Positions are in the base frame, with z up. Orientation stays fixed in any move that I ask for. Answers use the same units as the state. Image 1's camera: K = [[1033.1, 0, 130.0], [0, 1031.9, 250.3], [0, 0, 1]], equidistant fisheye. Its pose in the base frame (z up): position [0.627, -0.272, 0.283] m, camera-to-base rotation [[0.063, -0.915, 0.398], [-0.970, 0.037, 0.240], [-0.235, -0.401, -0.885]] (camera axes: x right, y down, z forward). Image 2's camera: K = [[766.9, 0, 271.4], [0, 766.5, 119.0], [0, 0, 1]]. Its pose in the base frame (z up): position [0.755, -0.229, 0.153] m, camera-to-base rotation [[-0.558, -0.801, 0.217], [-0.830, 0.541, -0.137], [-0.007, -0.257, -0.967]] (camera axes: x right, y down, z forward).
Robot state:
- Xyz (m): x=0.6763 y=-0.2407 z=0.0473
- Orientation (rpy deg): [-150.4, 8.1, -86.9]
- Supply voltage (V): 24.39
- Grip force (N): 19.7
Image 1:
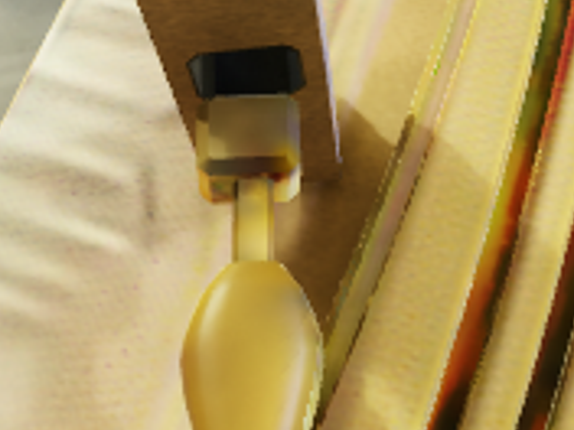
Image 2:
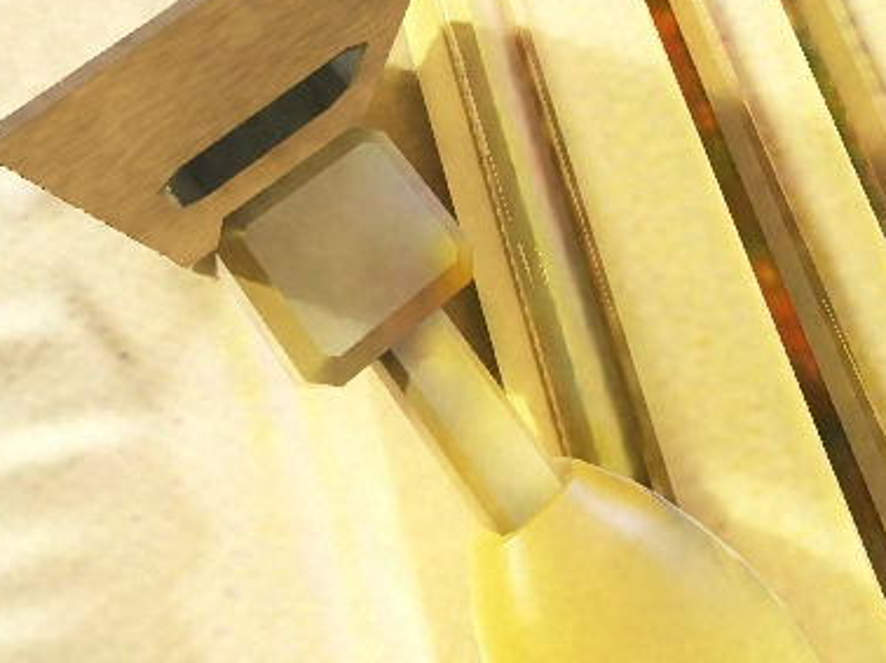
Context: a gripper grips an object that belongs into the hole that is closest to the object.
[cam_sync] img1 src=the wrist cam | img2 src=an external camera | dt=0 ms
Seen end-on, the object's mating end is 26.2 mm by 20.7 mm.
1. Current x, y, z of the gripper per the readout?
x=0.6763 y=-0.2407 z=0.0473
